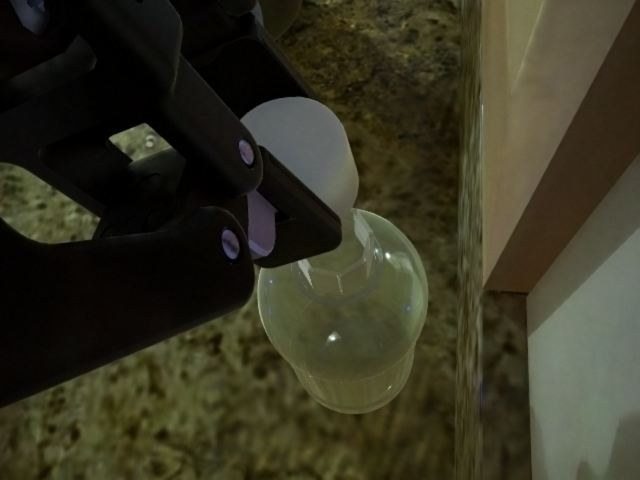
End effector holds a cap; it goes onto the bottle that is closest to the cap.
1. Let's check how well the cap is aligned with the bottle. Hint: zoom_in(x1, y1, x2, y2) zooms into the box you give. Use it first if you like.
zoom_in(240, 120, 450, 330)
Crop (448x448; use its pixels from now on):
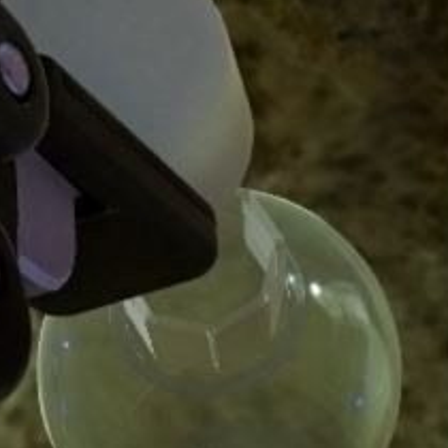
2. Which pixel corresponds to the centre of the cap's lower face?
x=131, y=143
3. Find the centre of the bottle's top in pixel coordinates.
x=198, y=254
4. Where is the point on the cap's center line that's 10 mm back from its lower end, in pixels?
x=111, y=99
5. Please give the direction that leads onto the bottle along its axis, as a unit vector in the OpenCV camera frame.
[0.09, 0.39, 0.92]
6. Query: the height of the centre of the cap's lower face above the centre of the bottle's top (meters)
0.0237
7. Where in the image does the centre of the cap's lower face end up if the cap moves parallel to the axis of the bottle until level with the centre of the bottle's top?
x=153, y=229
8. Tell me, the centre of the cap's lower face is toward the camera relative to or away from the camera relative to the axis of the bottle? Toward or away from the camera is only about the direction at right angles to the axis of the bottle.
away
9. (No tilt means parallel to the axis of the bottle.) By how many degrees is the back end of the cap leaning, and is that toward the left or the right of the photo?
5.5°, toward the left.
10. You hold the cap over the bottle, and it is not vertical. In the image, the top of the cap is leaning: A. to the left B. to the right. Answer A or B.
A
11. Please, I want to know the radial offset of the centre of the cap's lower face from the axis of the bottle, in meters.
0.0070
